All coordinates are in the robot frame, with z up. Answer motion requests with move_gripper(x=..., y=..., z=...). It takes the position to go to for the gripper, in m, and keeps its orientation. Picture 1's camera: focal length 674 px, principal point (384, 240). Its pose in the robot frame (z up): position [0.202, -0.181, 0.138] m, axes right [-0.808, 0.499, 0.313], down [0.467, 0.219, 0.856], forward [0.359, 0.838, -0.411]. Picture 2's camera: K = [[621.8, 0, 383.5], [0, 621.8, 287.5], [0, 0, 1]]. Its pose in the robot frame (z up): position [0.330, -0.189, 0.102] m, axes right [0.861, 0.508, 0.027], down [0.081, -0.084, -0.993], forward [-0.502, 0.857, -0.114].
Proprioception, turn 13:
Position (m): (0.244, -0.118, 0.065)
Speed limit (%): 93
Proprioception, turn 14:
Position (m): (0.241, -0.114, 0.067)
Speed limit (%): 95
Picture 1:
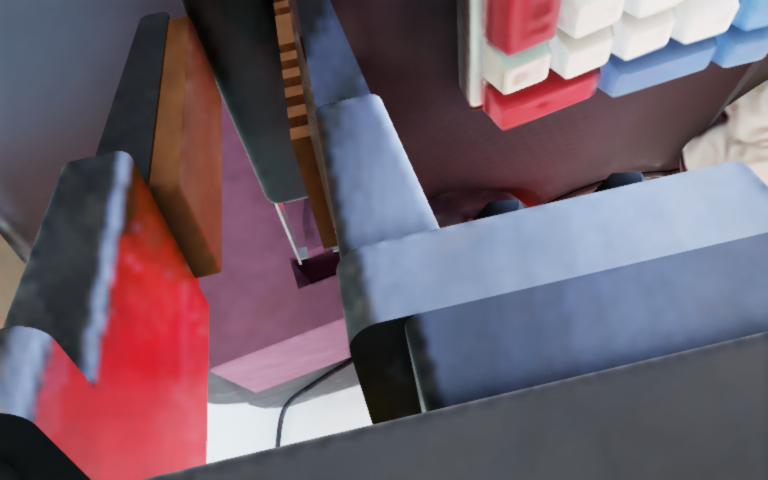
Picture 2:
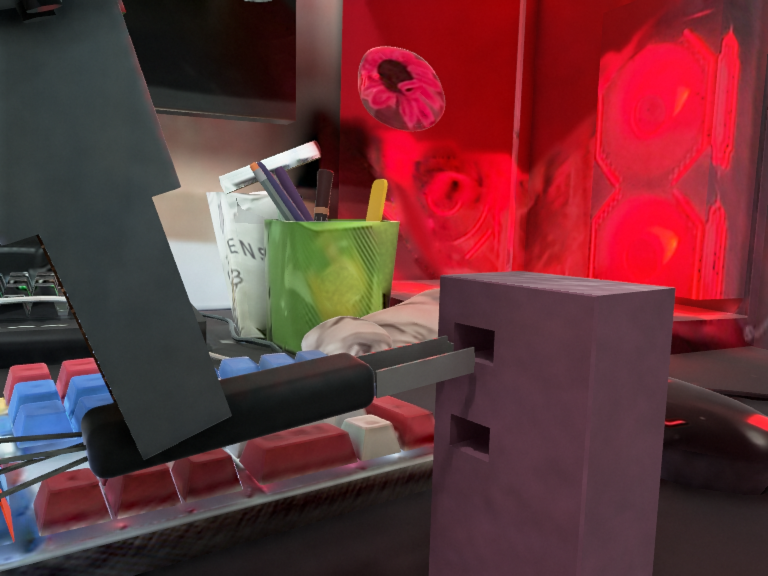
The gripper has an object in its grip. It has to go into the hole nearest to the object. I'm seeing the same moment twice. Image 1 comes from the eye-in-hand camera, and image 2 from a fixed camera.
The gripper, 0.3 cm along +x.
move_gripper(x=0.244, y=-0.114, z=0.067)
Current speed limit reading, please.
95%
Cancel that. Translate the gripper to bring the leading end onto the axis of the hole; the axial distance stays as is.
move_gripper(x=0.242, y=-0.115, z=0.069)
